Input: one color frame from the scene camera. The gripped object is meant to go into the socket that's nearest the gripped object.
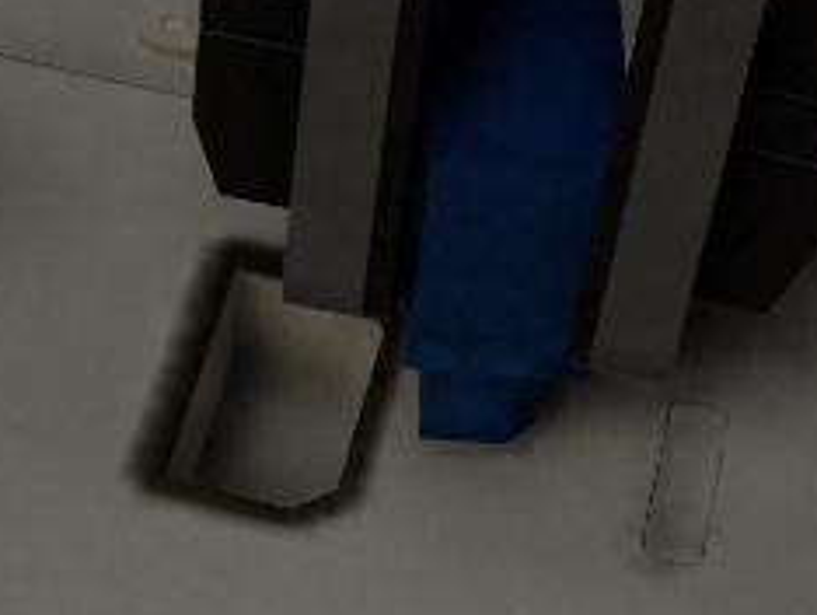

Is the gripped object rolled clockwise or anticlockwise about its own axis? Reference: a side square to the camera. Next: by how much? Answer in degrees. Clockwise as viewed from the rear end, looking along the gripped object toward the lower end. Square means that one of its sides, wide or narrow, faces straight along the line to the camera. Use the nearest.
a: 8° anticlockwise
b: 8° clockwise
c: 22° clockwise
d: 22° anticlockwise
a

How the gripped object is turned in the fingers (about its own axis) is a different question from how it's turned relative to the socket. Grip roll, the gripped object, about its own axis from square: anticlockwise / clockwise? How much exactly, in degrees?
11° anticlockwise

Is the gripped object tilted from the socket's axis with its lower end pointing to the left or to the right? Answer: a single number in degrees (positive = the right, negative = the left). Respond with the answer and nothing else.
-1

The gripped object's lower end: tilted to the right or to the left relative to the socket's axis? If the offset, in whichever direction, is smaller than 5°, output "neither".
neither

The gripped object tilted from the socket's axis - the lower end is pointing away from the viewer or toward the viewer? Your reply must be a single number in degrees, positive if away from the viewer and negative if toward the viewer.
-5

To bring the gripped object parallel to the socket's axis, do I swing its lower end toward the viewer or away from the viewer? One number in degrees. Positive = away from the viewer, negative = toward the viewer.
5

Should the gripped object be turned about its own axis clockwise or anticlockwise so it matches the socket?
Clockwise

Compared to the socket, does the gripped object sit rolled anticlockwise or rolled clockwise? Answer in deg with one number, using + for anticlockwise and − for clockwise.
12

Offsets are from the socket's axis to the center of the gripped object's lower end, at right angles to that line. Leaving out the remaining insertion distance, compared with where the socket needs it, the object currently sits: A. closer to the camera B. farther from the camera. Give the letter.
B

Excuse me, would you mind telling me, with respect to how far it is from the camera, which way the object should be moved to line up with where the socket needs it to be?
Nearer the camera
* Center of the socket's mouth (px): (280, 381)
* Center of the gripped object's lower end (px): (476, 353)
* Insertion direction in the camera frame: [-0.15, 0.58, 0.80]
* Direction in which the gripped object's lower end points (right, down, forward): [-0.17, 0.65, 0.74]
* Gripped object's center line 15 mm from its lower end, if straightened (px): (498, 204)
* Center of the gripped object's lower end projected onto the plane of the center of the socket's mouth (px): (474, 367)
